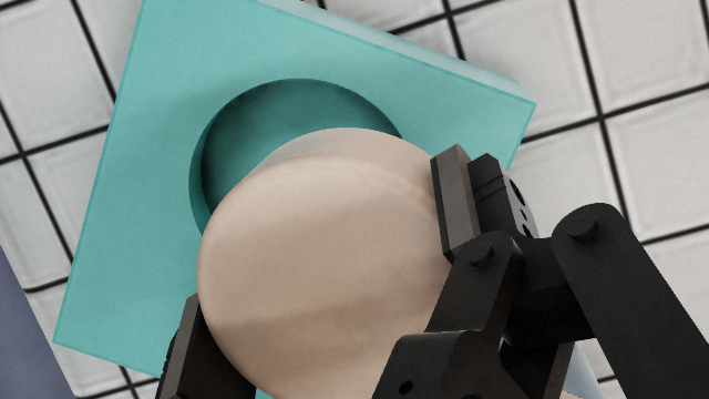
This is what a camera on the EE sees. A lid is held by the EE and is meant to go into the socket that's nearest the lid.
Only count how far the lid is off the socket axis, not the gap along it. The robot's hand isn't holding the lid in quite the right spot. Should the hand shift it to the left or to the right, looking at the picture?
It should shift it to the left.
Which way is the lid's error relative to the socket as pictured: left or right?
Right
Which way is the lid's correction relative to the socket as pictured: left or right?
Left
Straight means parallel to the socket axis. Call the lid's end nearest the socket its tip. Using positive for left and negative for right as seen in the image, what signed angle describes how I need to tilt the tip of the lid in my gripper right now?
7.9°
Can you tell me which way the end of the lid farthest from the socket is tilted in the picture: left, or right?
Left
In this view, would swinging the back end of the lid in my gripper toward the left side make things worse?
Yes
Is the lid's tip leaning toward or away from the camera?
It's leaning toward the camera.
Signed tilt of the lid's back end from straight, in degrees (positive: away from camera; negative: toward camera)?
+3.3°
